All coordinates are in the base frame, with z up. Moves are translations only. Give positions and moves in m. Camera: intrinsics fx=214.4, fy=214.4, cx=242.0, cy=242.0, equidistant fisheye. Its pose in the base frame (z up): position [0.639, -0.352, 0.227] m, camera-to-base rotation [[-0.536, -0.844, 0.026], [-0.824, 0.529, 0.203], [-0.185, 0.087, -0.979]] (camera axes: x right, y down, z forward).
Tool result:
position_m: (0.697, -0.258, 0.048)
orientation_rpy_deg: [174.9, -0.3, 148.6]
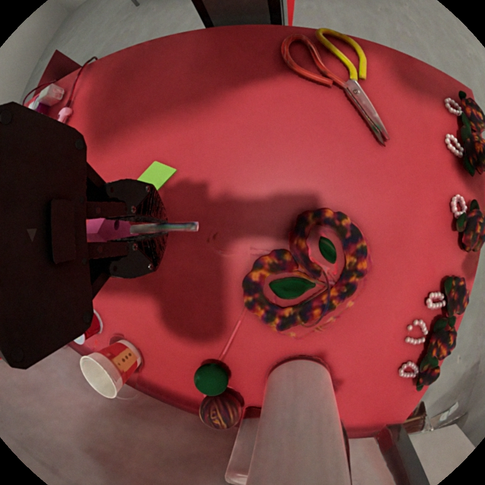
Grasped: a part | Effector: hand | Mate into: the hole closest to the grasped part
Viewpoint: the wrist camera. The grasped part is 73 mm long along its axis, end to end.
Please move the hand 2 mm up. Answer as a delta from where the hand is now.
(0.000, 0.000, 0.002)
